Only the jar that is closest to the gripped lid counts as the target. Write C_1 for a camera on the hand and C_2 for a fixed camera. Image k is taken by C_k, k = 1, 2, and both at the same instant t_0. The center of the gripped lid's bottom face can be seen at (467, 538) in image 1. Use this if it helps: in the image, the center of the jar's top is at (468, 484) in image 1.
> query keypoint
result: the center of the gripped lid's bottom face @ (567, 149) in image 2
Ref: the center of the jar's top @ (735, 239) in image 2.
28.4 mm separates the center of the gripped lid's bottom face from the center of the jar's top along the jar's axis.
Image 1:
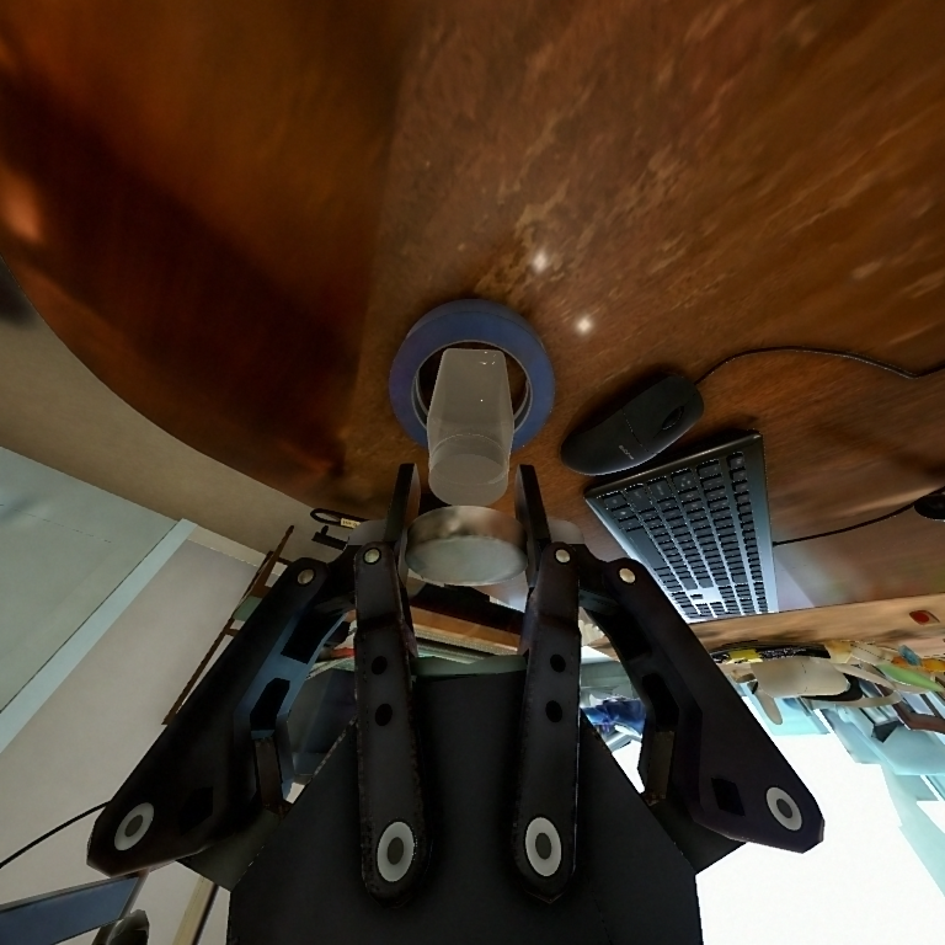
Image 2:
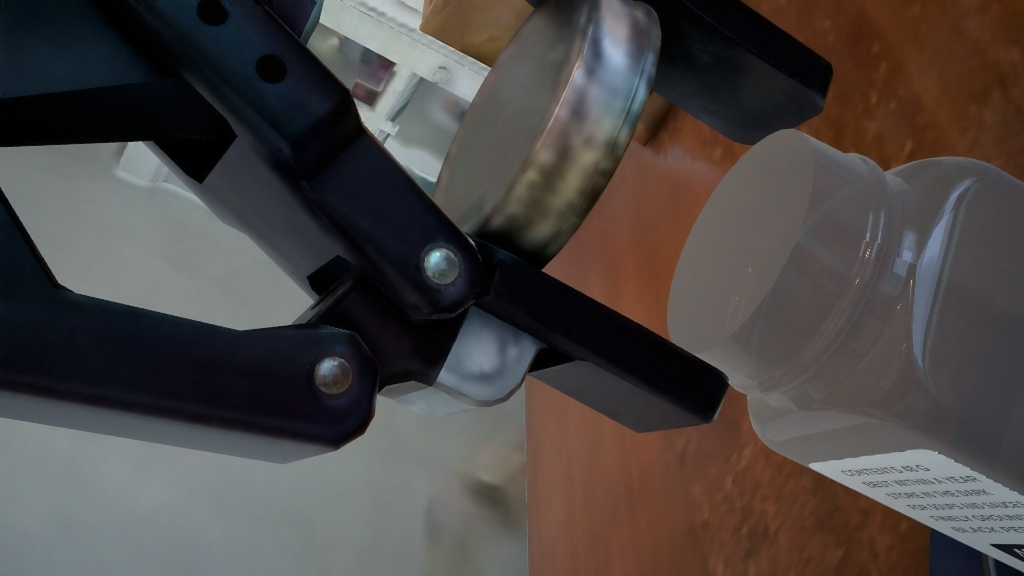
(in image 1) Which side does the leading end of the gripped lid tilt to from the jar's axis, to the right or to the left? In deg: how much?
0°
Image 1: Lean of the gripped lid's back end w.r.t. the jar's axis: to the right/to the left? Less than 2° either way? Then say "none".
none
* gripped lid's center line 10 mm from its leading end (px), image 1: (466, 563)
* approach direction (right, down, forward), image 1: [0.02, -0.71, 0.71]
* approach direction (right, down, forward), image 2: [0.87, 0.43, 0.25]
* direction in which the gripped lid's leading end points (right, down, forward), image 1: [0.02, -0.75, 0.66]
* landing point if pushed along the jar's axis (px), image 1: (469, 483)
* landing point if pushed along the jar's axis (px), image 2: (734, 237)
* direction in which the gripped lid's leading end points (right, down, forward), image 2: [0.84, 0.44, 0.31]
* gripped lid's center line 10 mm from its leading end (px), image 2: (507, 115)
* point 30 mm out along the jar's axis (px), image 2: (558, 146)
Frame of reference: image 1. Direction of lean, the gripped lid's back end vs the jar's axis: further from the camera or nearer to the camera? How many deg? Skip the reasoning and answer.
4° further
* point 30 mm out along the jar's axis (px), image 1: (465, 542)
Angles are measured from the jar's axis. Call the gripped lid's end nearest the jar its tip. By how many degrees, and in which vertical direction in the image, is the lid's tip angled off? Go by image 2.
2° down
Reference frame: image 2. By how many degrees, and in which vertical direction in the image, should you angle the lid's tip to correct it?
2° up
